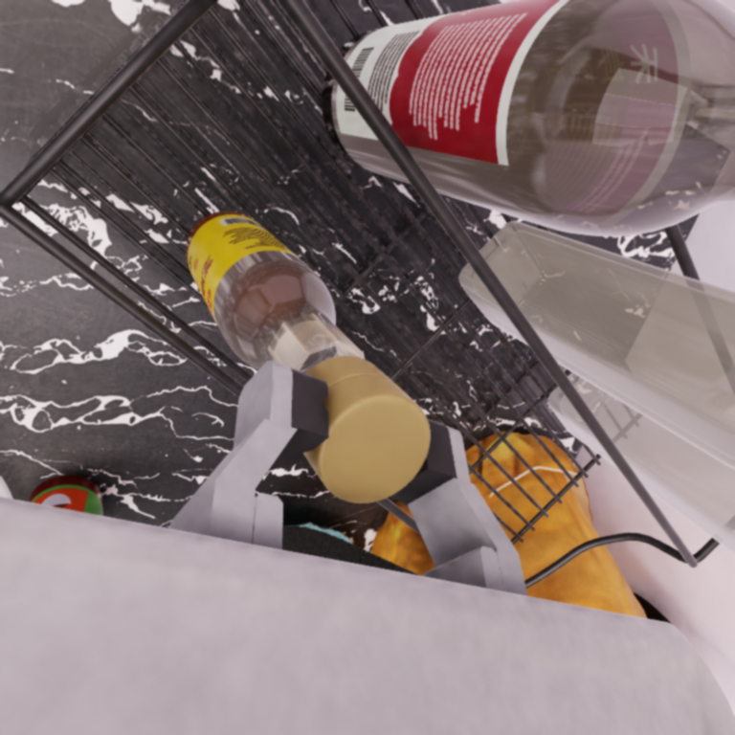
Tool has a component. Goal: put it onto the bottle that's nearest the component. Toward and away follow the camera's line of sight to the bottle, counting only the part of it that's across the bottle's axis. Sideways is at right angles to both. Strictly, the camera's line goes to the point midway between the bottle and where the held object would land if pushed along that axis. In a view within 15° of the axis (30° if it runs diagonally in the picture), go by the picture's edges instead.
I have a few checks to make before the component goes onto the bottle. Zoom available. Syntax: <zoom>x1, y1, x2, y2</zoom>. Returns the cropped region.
<zoom>200, 300, 420, 520</zoom>
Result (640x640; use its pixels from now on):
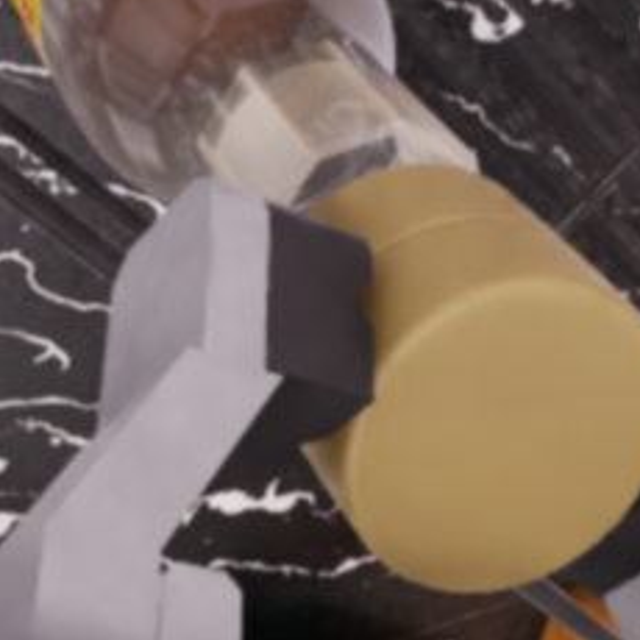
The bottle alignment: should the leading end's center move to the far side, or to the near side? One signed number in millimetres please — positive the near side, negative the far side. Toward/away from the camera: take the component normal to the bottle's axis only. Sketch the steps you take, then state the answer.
Leading end at (403, 308), bottle at (377, 236)
Gap along the axis ≈ 7.1 mm
Pushed straight on, it lands at (377, 275)
Its miss has a component of 30.8 px to the far side
Scale that way ≈ 8.65 px/mm
Offset = 30.8 / 8.65 = 3.6 mm
Answer: 3.6
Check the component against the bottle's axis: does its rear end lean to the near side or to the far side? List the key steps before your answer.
Leading end at (403, 308)
20 mm back along its center line: (486, 407)
If it were straight, that would be at (487, 419)
The difference has a component of 8.7 px to the near side
At about 9.23 px/mm, that's 8.7 / 9.23 = 0.9 mm
Its rear end leans asin(0.9 / 20) = 3° that way, so its leading end points to the far side
Answer: near side
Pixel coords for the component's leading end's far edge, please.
(481, 408)
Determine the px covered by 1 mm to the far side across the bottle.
8.8
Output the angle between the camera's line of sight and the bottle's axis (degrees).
33
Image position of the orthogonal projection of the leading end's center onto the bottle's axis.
(403, 268)
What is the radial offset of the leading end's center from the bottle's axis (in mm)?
4.2
